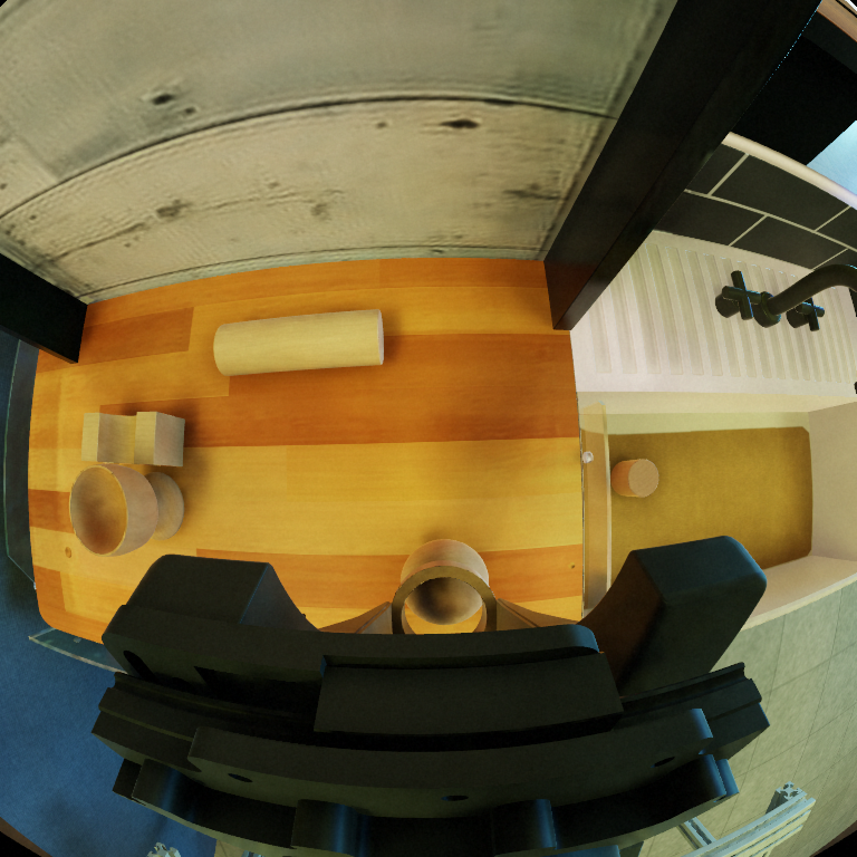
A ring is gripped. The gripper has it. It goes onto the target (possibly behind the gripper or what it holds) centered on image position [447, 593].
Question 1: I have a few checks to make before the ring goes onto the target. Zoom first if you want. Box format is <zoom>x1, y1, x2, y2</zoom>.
<zoom>350, 540, 510, 700</zoom>
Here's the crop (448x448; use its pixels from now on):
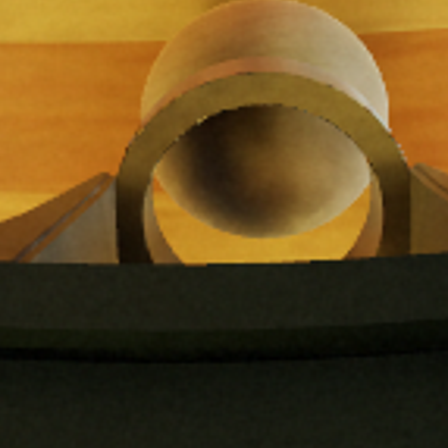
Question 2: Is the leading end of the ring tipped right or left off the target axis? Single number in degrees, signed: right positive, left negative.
1
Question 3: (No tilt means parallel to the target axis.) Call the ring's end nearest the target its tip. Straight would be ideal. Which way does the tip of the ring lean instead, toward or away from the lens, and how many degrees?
Away from the lens, 4°
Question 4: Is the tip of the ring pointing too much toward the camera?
No
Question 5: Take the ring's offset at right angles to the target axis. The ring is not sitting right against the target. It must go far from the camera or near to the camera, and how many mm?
Near to the camera, by 5.1 mm.
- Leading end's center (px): (261, 191)
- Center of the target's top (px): (271, 151)
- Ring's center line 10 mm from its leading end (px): (262, 209)
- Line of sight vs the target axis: 16°
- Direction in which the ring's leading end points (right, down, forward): [0.02, 0.19, 0.98]
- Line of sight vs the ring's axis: 14°
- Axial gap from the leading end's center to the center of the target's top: 3.2 mm
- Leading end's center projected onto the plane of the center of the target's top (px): (260, 185)
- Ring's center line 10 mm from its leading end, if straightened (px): (265, 213)
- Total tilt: 4°
